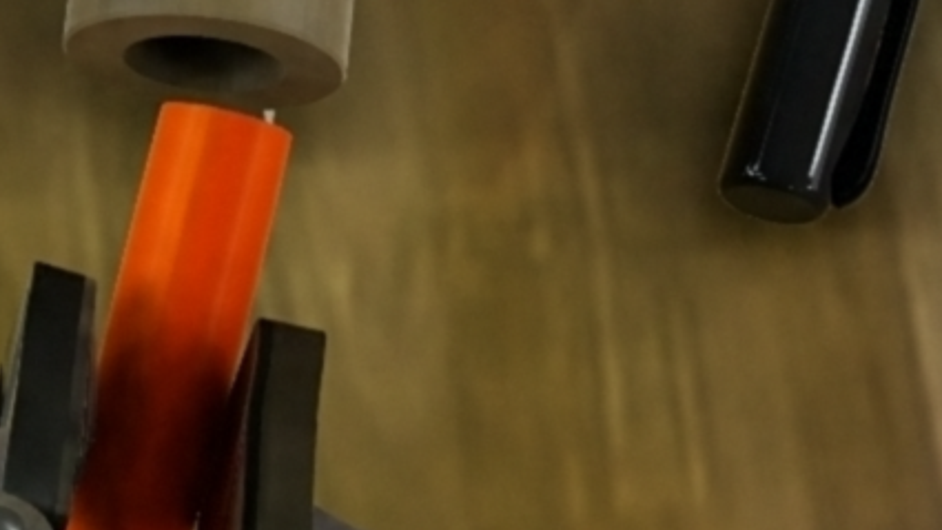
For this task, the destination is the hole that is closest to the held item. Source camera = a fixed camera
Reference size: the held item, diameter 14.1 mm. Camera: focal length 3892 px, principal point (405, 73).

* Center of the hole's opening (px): (204, 64)
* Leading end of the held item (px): (227, 119)
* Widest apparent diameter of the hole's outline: 164 px
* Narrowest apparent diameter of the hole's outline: 54 px
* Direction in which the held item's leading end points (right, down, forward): [0.23, -0.96, 0.16]
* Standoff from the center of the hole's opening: 5 mm
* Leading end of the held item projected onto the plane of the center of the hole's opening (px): (232, 73)
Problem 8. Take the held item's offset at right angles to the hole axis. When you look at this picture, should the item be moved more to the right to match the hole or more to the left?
left
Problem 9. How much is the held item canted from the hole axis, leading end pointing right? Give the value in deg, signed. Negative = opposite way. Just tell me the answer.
+7
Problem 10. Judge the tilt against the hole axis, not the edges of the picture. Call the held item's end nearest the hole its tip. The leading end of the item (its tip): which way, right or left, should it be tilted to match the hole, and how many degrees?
Left, 7°
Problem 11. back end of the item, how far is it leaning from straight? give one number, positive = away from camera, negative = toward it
+10°
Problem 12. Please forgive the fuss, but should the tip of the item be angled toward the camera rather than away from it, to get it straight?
No
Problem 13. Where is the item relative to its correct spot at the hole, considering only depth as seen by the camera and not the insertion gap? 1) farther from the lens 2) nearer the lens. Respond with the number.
1
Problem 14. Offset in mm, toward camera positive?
-2 mm
